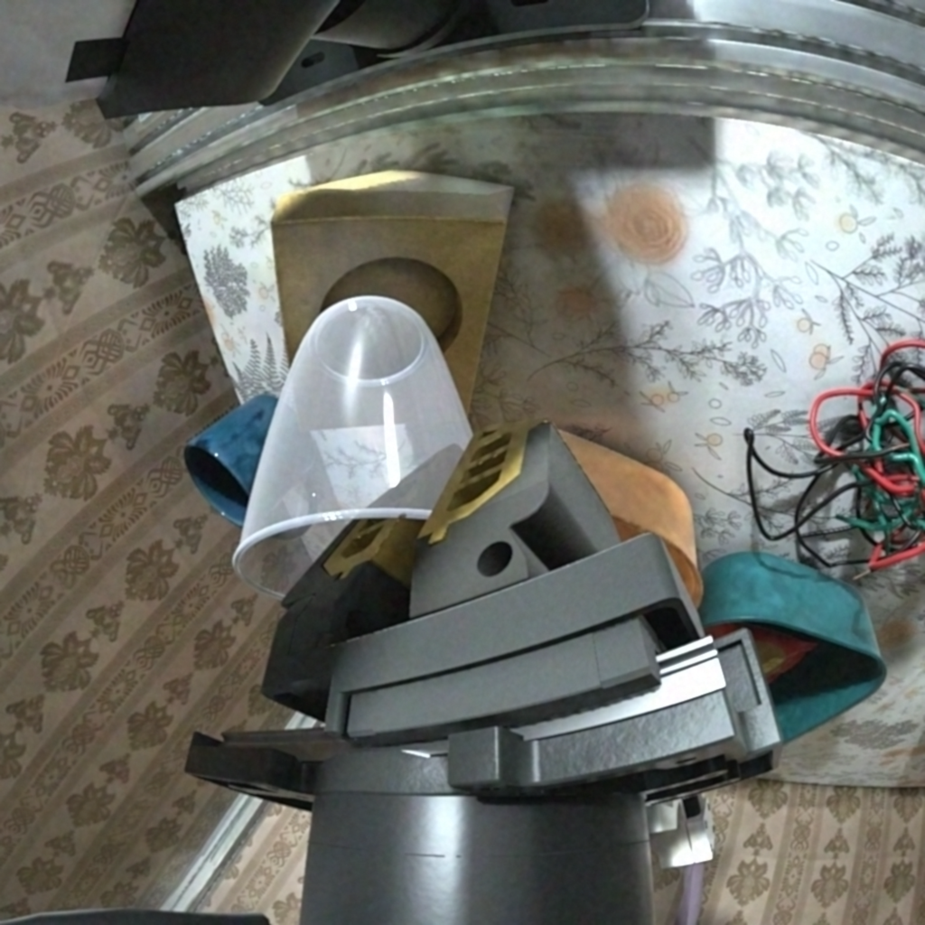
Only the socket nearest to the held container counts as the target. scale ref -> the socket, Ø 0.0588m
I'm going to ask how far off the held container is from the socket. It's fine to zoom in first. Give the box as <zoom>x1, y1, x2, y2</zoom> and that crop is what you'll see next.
<zoom>90, 120, 560, 590</zoom>
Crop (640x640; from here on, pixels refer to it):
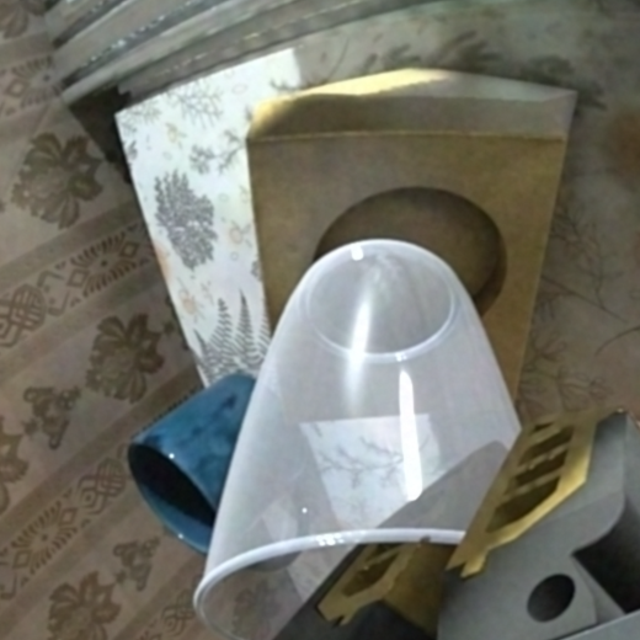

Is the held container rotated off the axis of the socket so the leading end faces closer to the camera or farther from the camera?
closer

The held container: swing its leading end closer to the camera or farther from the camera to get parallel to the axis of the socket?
farther

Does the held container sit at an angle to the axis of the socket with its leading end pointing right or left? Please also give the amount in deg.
right, 4°

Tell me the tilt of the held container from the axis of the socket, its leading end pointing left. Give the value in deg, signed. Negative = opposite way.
-4

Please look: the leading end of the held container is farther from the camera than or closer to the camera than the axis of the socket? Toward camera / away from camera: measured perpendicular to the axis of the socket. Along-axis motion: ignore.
farther

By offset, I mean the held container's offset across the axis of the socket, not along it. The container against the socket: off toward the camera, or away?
away
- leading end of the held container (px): (379, 303)
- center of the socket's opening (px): (410, 274)
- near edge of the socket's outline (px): (401, 187)
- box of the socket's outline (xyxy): [310, 186, 507, 348]
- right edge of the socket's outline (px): (507, 263)
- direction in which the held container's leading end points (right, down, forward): [-0.13, -0.85, 0.52]
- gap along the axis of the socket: 4.2 mm
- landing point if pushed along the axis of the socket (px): (378, 295)
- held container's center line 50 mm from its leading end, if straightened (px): (392, 428)
